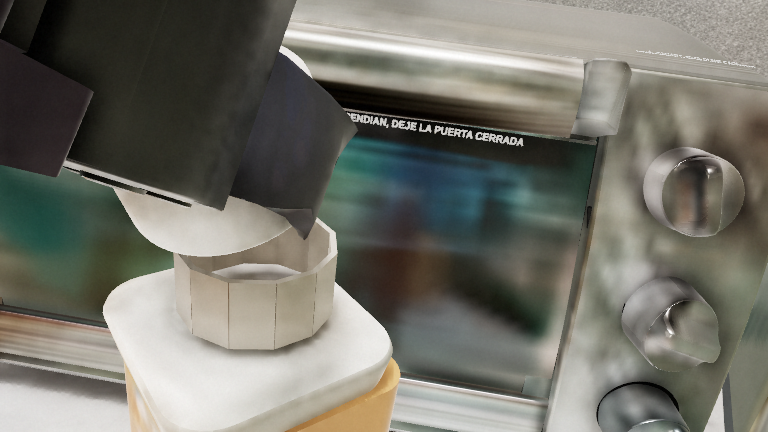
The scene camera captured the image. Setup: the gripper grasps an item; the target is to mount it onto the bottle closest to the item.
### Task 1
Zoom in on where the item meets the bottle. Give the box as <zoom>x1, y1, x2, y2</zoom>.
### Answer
<zoom>60, 90, 400, 430</zoom>
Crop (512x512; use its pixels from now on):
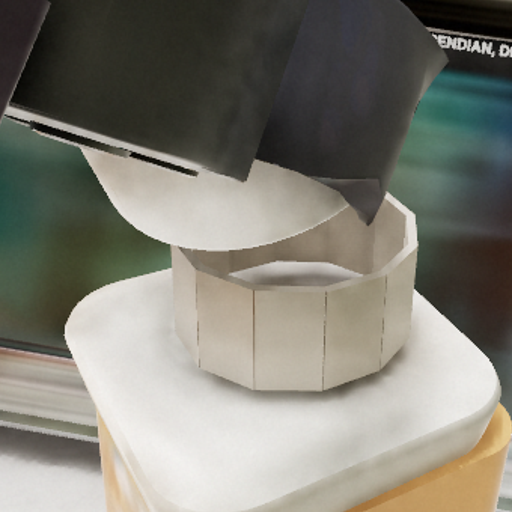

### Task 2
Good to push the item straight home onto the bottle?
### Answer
Not yet. Tilt the item's rear end 17° right and 20° away from the camera, pivoting on its bottom. Move the item 5.4 mm right and 3.9 mm away from the camera. Then push it straight on.
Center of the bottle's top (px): [298, 225]
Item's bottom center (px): [261, 133]
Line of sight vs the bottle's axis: 60°
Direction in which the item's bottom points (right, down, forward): [0.11, 0.65, 0.75]
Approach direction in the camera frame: [-0.11, 0.88, 0.45]
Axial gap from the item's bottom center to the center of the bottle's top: 17.1 mm
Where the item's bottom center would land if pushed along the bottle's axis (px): [261, 238]
